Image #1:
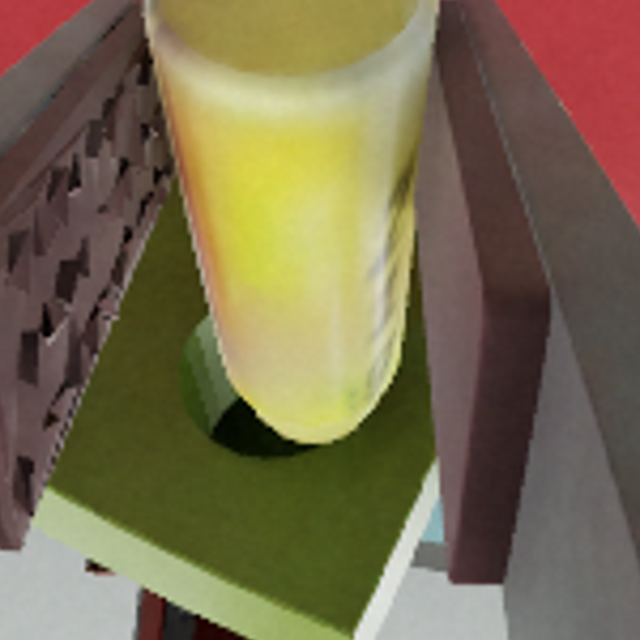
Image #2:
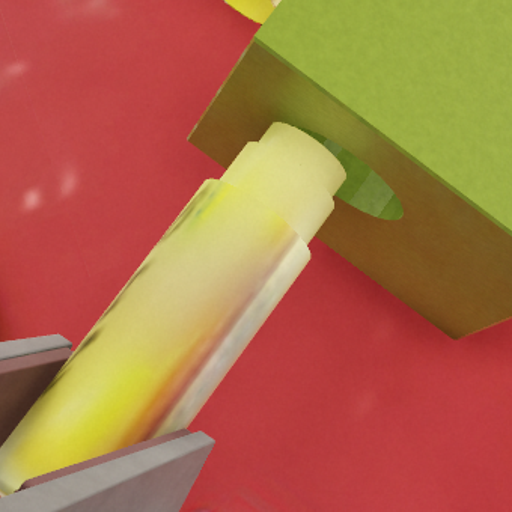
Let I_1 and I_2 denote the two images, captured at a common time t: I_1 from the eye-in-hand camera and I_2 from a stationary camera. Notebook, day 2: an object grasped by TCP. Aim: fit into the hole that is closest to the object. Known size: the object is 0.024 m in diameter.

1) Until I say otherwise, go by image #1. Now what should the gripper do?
Shift the object 6.1 mm to the left and 4.0 mm away from the viewer. Then guide it straight in.

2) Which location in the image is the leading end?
(314, 389)

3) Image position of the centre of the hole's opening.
(270, 371)

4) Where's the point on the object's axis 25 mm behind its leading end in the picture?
(308, 312)

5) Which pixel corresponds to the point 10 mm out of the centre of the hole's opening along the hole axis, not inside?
(265, 342)

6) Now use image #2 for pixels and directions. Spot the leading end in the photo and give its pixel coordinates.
(308, 151)

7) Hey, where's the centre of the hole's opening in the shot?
(340, 173)

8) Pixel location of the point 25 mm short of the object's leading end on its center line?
(230, 256)

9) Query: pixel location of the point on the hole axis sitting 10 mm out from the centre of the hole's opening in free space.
(310, 215)

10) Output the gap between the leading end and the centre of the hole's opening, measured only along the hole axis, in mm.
0.4 mm

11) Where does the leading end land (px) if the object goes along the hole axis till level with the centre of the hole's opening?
(309, 150)

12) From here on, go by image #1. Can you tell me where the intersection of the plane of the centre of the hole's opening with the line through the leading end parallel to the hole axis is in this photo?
(314, 390)

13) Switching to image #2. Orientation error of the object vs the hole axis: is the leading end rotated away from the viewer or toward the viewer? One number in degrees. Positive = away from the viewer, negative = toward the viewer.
0

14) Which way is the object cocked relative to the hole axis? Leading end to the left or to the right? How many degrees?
0°
